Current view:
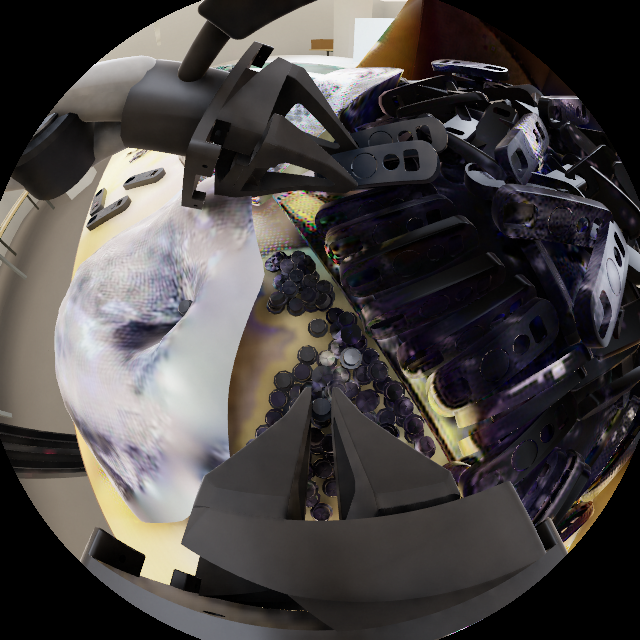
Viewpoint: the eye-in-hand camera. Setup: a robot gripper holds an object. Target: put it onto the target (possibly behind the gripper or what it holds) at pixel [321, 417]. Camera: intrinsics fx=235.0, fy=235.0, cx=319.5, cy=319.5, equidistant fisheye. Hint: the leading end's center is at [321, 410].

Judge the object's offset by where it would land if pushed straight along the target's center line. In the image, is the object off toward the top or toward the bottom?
Top

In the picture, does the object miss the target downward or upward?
It misses upward in the picture.

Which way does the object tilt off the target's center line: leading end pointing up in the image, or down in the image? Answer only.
Down

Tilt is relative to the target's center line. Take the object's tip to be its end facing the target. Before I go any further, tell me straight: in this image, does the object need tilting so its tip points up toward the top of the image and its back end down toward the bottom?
Yes

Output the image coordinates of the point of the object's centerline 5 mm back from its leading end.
[321, 406]

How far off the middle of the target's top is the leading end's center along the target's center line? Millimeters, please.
Can't tell exactly when looking along the axis: about 1 to 15 mm. A look from the side would help.

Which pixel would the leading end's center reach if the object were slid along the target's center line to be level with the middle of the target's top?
[321, 410]
